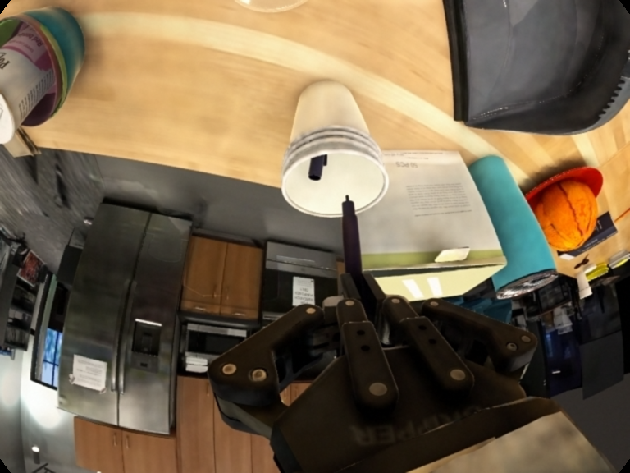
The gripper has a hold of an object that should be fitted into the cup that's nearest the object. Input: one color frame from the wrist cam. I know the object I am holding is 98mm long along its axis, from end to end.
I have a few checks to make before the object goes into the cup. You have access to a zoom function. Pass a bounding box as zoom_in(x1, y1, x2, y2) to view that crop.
zoom_in(230, 40, 480, 290)
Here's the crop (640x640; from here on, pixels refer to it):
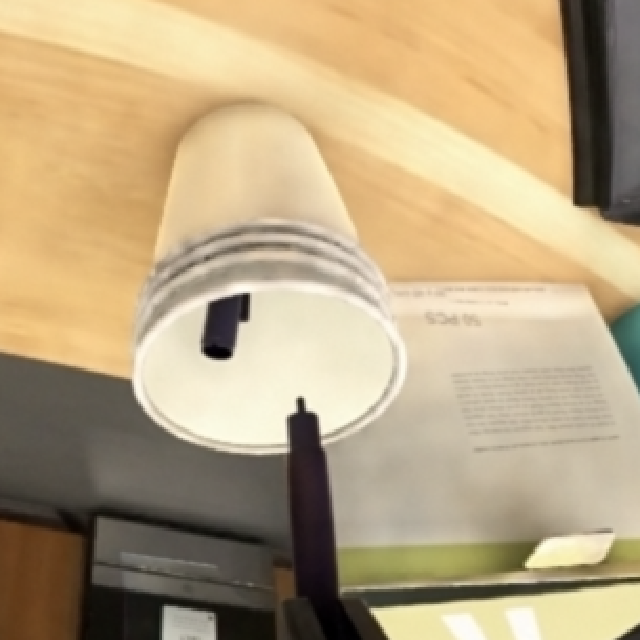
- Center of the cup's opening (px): [270, 382]
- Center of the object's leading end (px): [300, 396]
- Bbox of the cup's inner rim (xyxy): [142, 289, 395, 450]
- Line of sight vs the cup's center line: 52 deg
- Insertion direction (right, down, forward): [-0.03, -0.88, 0.47]
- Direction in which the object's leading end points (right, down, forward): [-0.02, -0.91, 0.41]
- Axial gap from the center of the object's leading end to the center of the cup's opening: 3.4 mm
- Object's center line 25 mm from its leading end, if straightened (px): [309, 471]
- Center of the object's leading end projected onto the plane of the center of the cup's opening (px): [299, 387]
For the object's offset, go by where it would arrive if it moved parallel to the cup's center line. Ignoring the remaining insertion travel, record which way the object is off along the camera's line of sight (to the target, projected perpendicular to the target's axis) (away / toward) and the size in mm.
Away, 3.9 mm
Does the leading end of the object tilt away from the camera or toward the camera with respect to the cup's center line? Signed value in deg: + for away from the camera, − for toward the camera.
-4
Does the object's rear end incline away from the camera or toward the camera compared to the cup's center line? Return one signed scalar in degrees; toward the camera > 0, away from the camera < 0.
-4
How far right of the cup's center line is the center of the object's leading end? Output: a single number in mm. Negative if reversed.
8.1
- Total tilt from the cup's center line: 4 deg
